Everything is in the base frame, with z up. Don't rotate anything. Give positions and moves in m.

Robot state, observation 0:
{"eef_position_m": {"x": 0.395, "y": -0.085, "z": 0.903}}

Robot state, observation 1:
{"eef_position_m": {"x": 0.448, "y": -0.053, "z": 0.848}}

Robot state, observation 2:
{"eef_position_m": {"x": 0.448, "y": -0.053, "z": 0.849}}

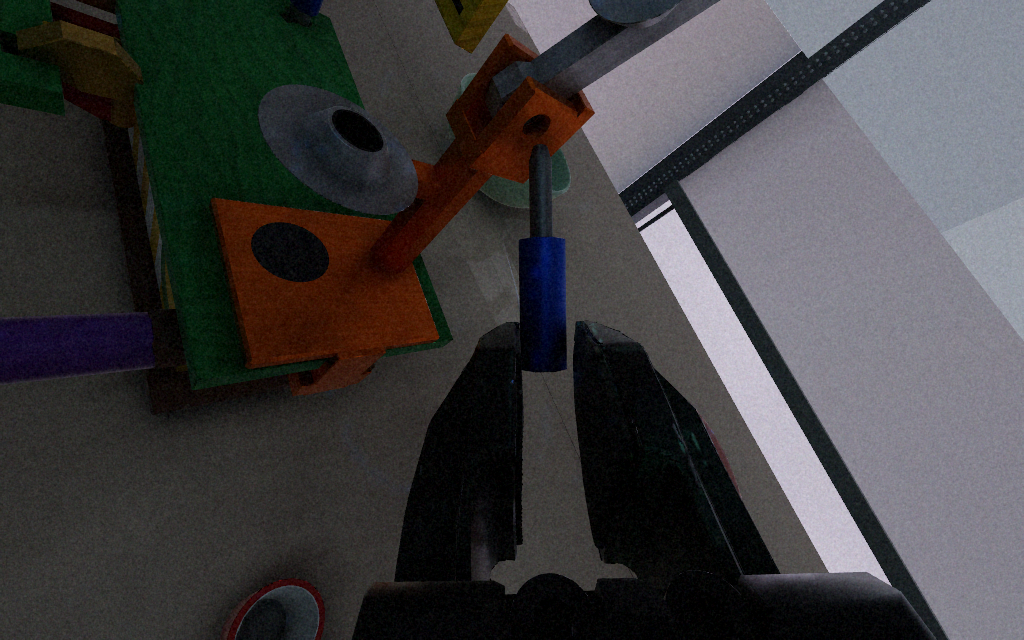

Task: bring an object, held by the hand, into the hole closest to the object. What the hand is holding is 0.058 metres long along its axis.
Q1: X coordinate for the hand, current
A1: 0.448
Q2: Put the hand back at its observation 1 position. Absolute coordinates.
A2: {"x": 0.448, "y": -0.053, "z": 0.848}
